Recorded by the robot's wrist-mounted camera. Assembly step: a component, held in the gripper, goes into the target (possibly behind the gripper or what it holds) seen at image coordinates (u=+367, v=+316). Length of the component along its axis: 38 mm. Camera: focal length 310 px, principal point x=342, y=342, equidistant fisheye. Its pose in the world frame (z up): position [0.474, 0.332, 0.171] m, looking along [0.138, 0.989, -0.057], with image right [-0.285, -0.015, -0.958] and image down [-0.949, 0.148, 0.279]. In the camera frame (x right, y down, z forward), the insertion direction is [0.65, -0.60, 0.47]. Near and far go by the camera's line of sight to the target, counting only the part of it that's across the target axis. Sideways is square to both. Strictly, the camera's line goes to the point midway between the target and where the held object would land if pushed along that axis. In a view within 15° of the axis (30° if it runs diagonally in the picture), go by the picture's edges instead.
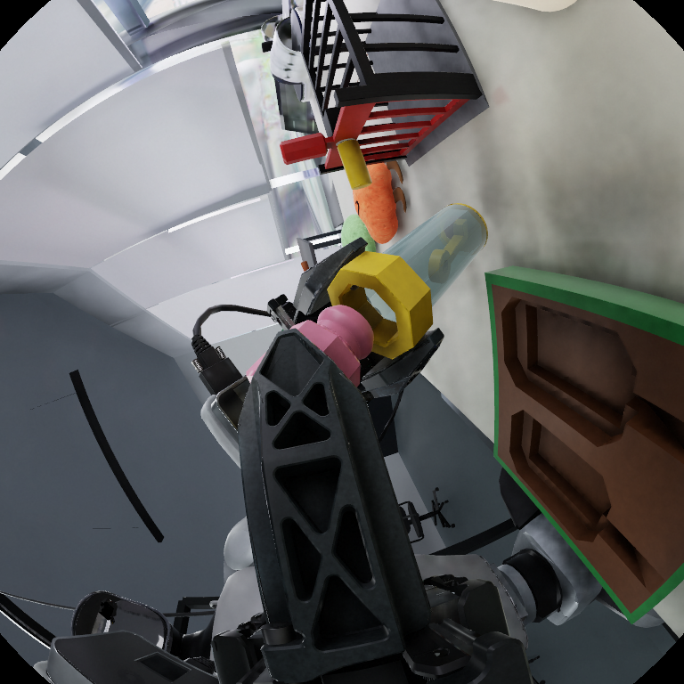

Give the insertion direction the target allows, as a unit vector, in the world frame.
[0.45, 0.37, -0.81]
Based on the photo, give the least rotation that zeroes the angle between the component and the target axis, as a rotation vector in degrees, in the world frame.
[-1, 4, 1]
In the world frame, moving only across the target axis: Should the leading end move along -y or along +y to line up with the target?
-y
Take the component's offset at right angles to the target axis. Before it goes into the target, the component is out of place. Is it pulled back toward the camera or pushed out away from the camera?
Pushed out
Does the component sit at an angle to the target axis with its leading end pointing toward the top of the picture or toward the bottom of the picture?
up
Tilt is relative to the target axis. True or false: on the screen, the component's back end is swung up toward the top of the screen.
False
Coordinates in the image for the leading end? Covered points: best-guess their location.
x=351, y=326
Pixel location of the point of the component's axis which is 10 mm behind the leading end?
x=334, y=344
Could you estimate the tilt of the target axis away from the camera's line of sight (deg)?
55 degrees
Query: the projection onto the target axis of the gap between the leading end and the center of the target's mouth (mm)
4 mm
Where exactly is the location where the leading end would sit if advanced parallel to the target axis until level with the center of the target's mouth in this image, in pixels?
x=358, y=319
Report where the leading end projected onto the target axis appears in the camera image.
x=360, y=323
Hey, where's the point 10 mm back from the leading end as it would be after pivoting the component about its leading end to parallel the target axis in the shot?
x=333, y=343
